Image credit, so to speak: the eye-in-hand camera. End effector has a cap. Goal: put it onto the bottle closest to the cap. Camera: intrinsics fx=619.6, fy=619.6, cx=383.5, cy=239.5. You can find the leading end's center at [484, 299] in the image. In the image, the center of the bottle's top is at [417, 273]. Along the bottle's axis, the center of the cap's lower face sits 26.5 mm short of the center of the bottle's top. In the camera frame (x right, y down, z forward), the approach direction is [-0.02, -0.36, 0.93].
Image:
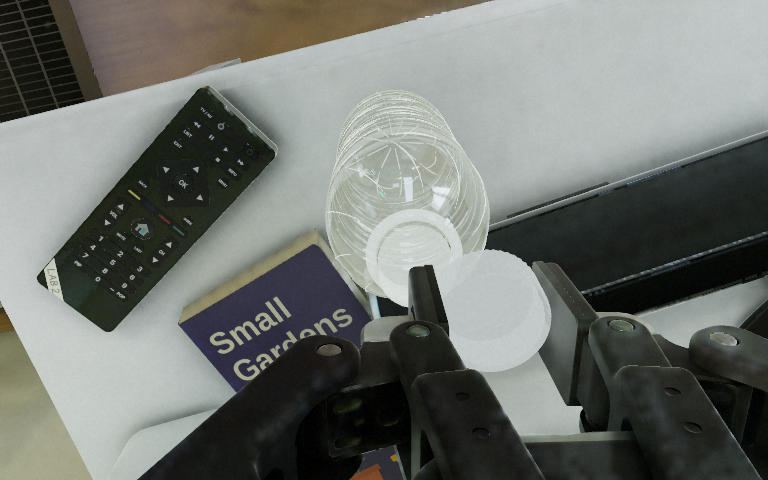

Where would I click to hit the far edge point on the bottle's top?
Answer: [427, 307]

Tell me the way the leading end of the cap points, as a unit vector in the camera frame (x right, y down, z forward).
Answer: [-0.02, -0.38, 0.92]

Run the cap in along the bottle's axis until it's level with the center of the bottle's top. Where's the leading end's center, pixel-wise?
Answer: [469, 259]
